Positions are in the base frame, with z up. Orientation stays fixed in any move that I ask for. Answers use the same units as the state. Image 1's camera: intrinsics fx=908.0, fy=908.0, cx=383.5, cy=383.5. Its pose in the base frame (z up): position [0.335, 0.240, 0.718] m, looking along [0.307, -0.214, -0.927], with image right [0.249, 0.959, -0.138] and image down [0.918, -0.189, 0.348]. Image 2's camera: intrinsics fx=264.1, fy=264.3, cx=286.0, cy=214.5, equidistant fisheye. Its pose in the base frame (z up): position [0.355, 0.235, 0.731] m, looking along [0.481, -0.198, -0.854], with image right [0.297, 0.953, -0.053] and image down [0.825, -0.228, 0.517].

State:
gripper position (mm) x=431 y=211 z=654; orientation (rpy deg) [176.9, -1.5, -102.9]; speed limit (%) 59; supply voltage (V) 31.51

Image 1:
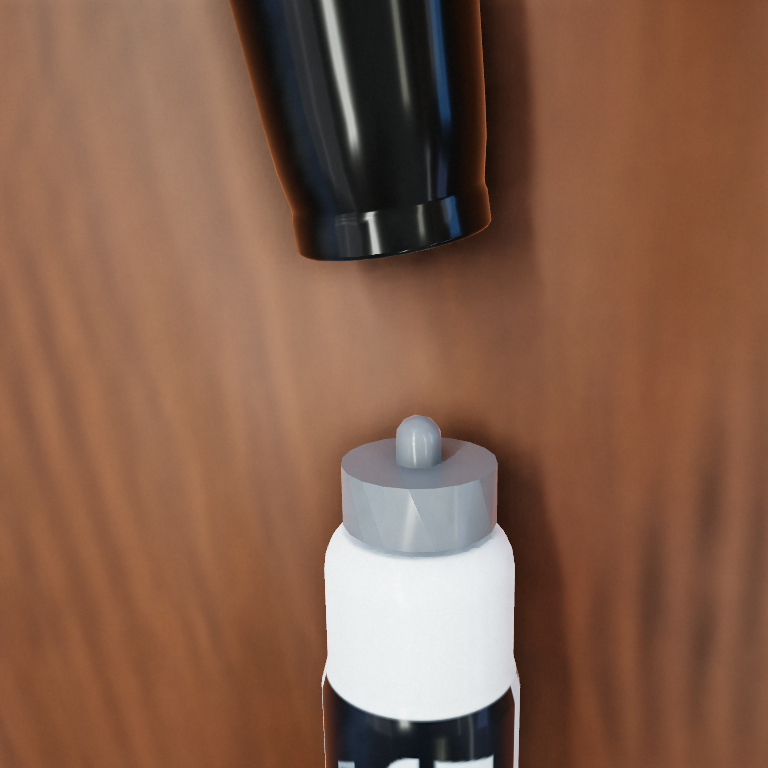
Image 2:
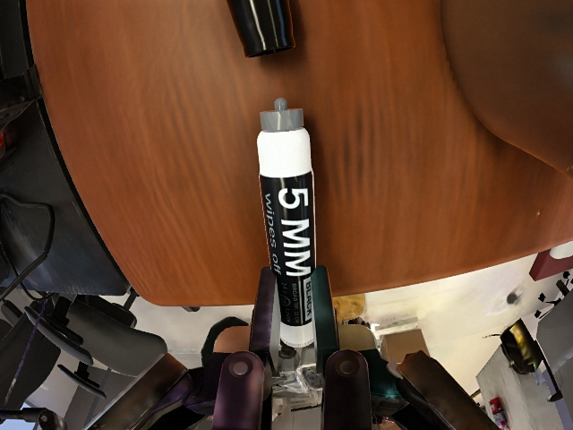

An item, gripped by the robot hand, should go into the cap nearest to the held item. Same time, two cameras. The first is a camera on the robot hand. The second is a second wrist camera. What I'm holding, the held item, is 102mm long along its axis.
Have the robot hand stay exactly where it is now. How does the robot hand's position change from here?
x=0 y=0 z=0
